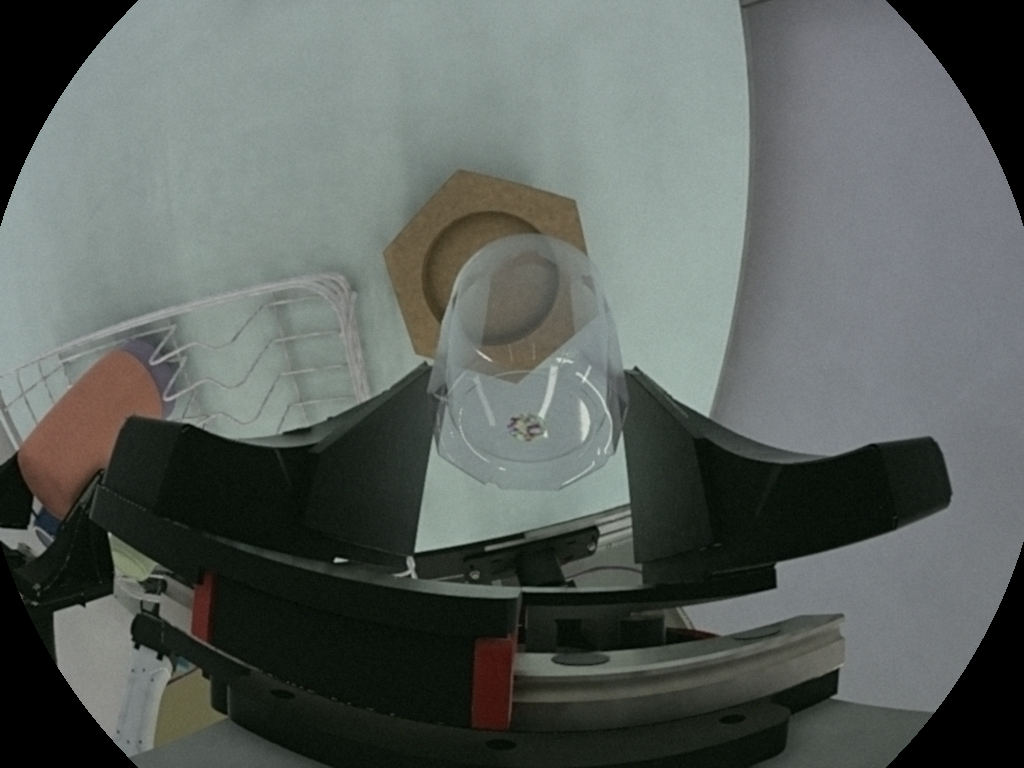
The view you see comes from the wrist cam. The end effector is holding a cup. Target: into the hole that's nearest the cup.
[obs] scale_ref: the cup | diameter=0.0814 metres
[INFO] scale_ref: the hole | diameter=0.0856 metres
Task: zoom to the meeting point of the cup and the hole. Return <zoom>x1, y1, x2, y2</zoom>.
<zoom>350, 160, 700, 510</zoom>
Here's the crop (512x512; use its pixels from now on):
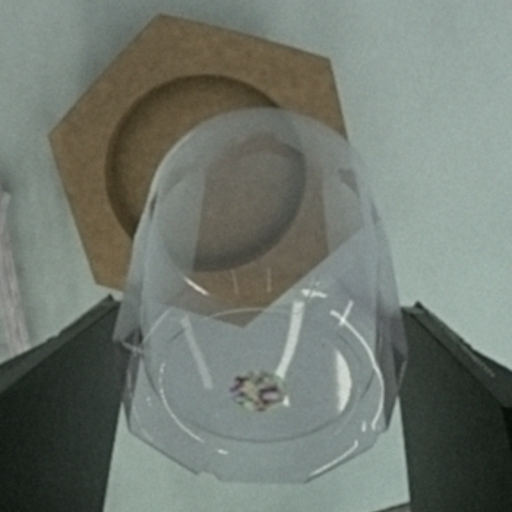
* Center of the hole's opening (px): [202, 175]
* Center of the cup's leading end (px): [263, 217]
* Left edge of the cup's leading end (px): [150, 217]
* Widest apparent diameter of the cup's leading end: 226 px
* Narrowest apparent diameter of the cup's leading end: 202 px
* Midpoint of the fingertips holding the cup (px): [260, 290]
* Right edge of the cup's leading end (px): [376, 220]
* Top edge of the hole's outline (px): [201, 73]
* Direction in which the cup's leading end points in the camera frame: [0.06, -0.61, 0.79]

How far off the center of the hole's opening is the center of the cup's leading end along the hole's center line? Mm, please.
Hard to tell when looking along the axis: roughly 30 to 53 mm. A look from the side would help.
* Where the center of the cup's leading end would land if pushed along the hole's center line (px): [266, 198]

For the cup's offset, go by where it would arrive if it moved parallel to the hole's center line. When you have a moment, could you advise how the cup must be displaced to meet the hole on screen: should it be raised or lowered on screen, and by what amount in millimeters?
Raised, 9 mm

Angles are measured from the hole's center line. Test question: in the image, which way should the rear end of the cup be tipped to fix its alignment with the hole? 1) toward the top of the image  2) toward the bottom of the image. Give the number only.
1

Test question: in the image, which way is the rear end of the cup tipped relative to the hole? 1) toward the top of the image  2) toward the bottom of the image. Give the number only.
2
